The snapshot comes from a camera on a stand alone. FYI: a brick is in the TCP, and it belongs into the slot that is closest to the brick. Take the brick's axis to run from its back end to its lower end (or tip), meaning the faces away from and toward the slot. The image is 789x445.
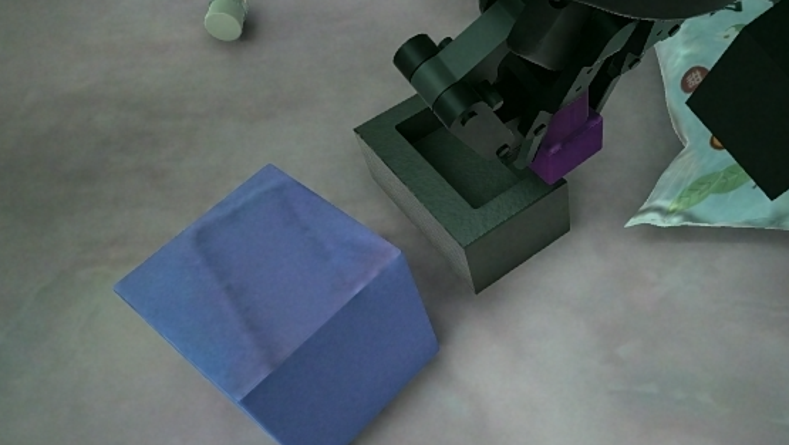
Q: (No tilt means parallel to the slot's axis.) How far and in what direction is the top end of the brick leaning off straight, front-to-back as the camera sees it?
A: 3° toward the camera

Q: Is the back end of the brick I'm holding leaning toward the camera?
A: Yes.

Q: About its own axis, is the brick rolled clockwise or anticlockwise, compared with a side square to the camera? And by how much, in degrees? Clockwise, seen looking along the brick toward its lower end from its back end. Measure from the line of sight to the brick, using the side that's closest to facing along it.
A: Anticlockwise, 36°

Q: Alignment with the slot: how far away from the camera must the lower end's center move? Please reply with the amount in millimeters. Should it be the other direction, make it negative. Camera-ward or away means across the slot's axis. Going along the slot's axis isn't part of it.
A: -1.9

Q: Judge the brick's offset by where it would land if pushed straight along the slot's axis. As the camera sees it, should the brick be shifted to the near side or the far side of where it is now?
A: the near side

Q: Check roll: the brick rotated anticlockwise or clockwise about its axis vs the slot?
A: Anticlockwise

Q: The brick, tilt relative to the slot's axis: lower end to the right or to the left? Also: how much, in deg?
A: 0°

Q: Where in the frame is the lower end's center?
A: (529, 124)

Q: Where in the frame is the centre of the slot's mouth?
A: (461, 148)

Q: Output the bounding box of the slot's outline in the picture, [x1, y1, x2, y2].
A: [393, 94, 534, 210]

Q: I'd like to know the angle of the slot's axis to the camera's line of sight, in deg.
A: 44°

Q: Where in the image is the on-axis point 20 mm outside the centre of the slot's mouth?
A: (454, 115)

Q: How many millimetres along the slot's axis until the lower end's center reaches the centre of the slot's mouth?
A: 6.3 mm

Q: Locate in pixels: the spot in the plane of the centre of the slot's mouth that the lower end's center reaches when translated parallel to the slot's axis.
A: (530, 134)

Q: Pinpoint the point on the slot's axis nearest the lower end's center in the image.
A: (459, 138)
